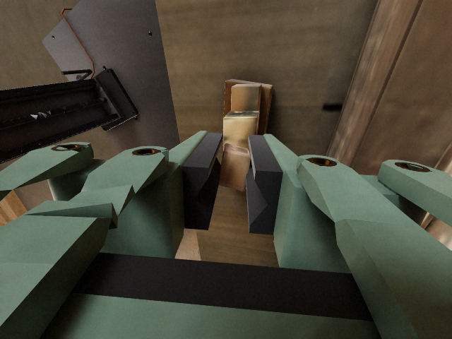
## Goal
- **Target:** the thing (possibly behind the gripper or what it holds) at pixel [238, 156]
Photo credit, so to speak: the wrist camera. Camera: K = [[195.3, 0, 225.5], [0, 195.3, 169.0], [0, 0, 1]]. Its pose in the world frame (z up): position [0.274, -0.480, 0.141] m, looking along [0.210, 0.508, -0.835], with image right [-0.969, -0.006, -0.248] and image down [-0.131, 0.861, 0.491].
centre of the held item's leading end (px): x=234, y=163
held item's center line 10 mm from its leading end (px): x=234, y=170
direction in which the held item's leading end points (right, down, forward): [0.07, -0.40, 0.92]
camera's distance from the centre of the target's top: 11.6 cm
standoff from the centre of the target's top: 9 mm
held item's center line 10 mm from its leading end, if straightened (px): x=230, y=172
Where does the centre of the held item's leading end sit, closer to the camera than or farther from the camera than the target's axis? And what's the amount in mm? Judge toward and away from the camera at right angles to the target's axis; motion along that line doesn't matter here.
0 mm
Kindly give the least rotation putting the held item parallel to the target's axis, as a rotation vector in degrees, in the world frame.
[-7, 10, 0]
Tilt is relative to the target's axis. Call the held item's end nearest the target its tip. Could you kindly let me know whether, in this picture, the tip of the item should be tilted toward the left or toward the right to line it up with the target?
The tip should be tilted toward the right.
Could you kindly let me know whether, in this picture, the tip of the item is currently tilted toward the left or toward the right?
The tip is tilted toward the left.
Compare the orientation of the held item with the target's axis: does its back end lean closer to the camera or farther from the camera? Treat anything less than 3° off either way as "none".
closer
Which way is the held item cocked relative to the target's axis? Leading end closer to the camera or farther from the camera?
farther
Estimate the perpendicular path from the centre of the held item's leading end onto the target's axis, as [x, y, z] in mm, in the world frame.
[-0.1, 0.1, 0.0]
